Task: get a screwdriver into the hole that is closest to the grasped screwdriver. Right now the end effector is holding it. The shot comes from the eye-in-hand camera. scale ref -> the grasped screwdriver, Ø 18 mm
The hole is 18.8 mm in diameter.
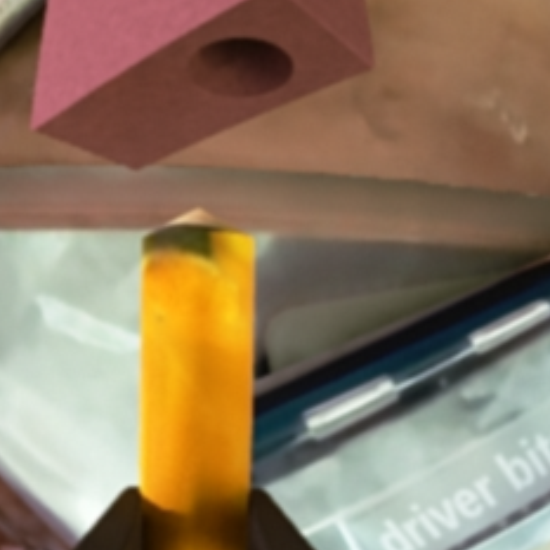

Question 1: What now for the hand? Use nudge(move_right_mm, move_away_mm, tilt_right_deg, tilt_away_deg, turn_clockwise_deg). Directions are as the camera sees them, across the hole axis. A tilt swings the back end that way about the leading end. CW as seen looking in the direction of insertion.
nudge(7.3, 0.1, 0, -13, 0)
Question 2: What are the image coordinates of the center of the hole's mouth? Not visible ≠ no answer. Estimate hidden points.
x=240, y=69
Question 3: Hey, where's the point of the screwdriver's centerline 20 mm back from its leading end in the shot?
x=197, y=331
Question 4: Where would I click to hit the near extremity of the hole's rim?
x=241, y=37
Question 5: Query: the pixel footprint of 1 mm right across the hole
5.6
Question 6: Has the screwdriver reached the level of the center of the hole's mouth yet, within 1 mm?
no
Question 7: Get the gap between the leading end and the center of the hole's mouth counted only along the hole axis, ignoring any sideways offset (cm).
2.76
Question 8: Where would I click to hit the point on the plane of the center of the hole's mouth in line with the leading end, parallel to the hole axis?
x=199, y=69
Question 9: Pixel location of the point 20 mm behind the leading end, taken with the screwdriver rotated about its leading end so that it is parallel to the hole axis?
x=197, y=328
